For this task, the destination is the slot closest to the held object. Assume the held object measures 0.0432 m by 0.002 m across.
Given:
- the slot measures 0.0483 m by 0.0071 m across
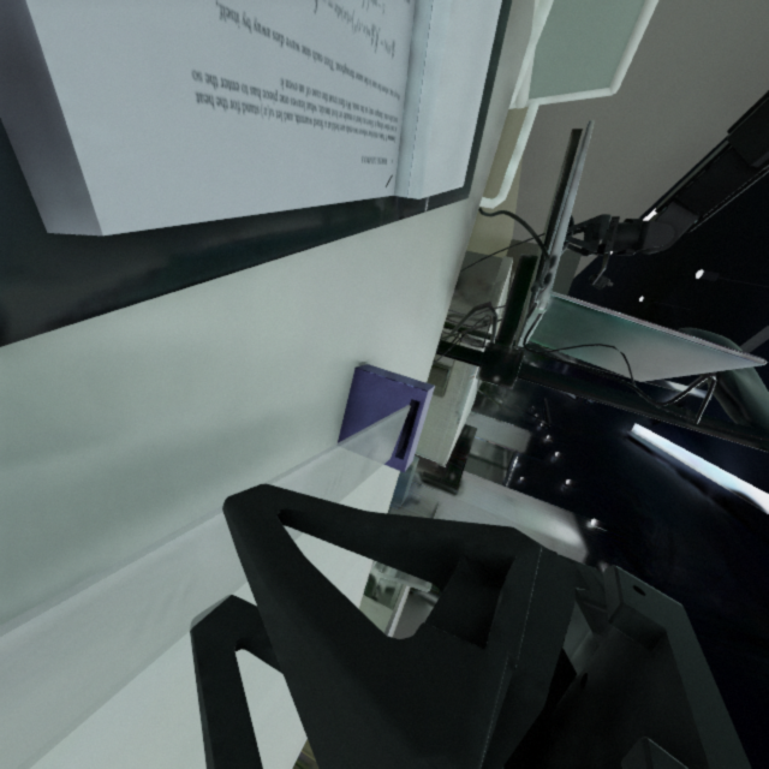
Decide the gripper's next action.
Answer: Tilt the held object's tail end 3.6 deg right, pivoting on its leading end. Roll it 5.6 deg counterclockwise, as seen from its tail end. Move the held object 0.27 cm toward the bottom of the picture. Then push it straight in.

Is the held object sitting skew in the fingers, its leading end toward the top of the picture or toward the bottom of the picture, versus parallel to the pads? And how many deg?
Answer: Up, 0.5 deg

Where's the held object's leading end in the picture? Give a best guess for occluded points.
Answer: [398, 432]

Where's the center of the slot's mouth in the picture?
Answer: [407, 430]

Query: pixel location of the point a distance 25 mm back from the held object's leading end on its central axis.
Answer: [385, 442]

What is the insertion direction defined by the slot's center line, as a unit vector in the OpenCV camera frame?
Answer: [0.32, -0.15, 0.93]

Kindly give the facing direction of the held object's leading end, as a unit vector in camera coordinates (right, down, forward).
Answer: [0.38, -0.12, 0.92]

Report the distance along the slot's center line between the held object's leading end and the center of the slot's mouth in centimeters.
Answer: 1.70 cm

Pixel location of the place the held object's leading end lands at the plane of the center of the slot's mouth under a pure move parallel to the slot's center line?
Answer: [405, 426]

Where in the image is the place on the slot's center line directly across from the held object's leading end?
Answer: [401, 436]

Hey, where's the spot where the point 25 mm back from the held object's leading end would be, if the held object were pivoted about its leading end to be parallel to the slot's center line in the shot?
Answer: [387, 443]
